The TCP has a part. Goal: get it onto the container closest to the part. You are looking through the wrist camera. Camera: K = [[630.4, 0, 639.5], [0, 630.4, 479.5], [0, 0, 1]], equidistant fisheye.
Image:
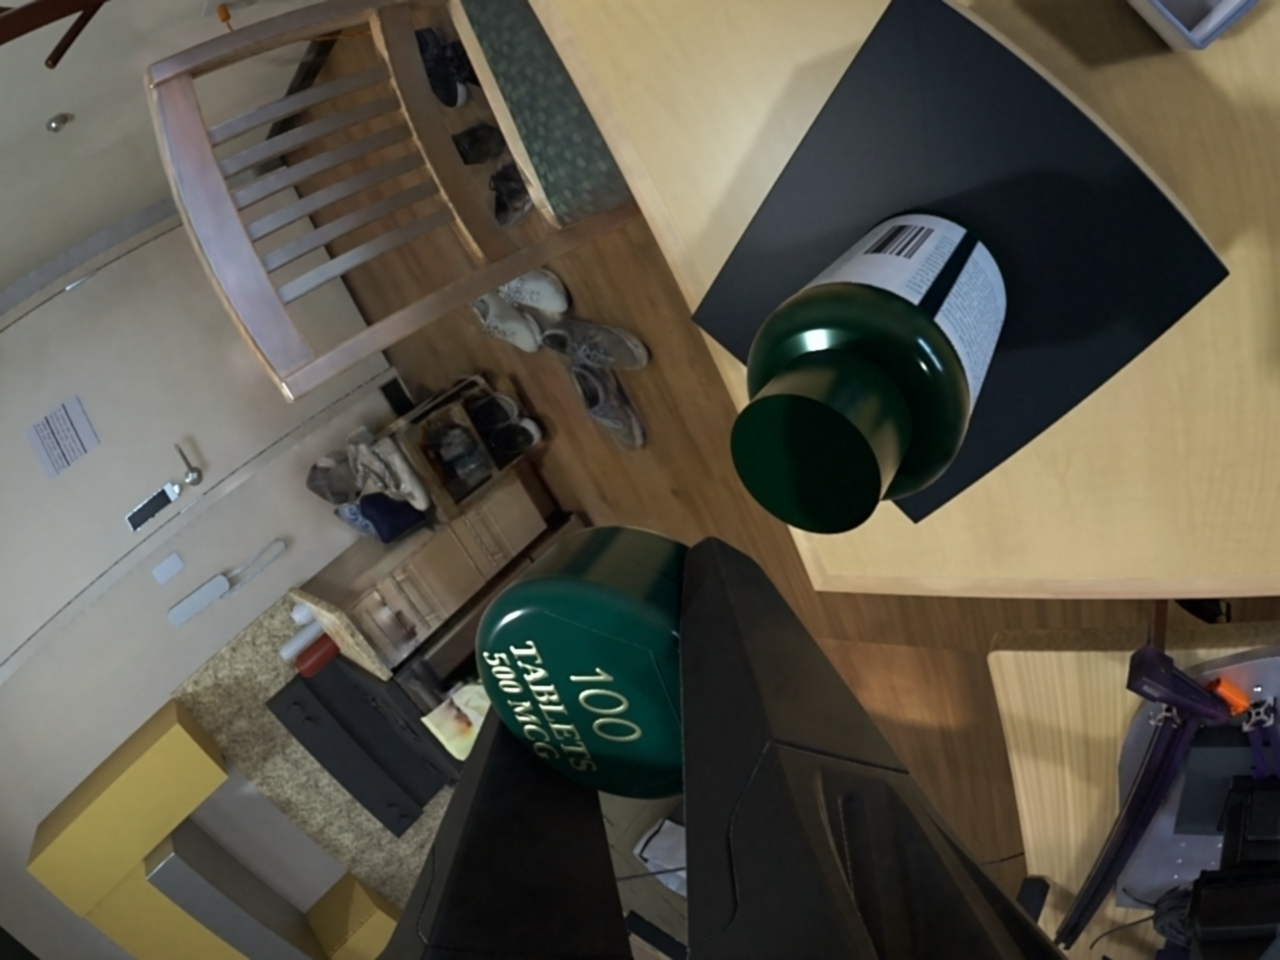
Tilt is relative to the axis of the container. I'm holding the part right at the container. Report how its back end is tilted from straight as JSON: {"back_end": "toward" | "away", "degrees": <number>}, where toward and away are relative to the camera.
{"back_end": "toward", "degrees": 21}
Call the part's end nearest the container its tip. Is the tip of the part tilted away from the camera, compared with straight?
Yes
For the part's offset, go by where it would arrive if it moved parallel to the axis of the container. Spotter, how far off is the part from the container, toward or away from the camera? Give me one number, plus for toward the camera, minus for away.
-9.3 mm
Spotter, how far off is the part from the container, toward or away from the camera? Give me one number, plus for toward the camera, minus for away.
-9.3 mm
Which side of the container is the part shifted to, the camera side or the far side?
The far side, 9.3 mm.
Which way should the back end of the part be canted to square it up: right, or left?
It should be canted left.
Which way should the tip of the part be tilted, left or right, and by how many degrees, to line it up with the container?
Right, 5 degrees
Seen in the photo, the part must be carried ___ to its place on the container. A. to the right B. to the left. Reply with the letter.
A
